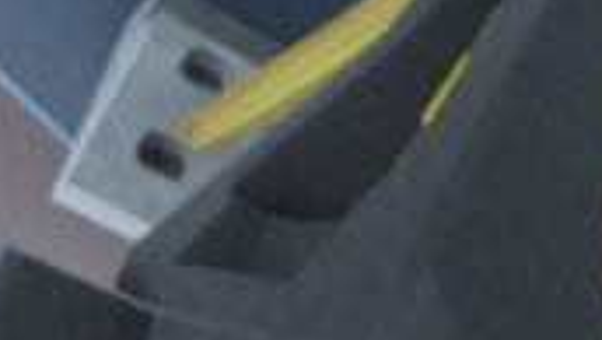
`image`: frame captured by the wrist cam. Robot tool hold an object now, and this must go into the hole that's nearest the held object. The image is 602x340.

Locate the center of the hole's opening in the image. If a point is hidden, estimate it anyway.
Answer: (166, 155)
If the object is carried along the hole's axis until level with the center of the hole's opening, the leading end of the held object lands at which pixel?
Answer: (155, 170)
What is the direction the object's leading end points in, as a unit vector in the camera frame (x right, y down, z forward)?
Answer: [-0.57, 0.38, 0.73]
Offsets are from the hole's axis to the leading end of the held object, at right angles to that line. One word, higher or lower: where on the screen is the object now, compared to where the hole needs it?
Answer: lower
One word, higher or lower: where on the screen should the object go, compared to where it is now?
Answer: higher
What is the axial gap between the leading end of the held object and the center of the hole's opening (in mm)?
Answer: 33.2 mm
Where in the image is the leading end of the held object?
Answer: (196, 139)
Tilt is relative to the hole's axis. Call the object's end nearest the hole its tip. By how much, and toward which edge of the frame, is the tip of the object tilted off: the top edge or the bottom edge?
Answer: 4° toward the bottom edge
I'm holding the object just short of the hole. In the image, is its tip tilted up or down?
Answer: Down
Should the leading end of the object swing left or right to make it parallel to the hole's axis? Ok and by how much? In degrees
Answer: right, 8 deg
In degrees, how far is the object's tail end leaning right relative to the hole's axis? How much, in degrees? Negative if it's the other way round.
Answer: 8
